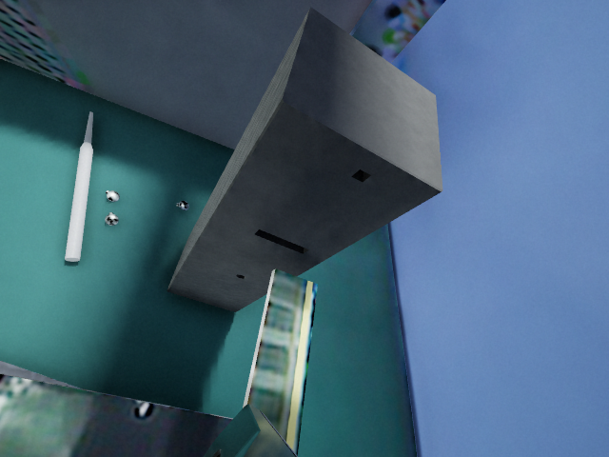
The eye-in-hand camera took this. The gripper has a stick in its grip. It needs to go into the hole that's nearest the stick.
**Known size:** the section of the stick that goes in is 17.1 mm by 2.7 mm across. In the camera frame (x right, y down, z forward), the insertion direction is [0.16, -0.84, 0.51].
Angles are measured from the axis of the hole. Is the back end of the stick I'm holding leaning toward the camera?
Yes.
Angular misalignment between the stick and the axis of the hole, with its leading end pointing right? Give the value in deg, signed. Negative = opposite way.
-2
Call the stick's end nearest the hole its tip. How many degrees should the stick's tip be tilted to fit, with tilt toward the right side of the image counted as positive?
2°
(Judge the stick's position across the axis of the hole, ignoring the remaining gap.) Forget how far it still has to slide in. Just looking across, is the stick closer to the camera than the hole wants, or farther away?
farther away
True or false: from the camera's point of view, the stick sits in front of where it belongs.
False
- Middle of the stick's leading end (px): (295,277)
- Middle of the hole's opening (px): (282,242)
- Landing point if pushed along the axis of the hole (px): (299,256)
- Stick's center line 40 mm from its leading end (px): (274,406)
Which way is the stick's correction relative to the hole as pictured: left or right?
Left
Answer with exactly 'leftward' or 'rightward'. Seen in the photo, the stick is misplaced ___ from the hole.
rightward
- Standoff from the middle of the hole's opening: 8 mm
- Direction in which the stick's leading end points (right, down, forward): [0.13, -0.82, 0.56]
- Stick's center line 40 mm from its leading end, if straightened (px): (270,406)
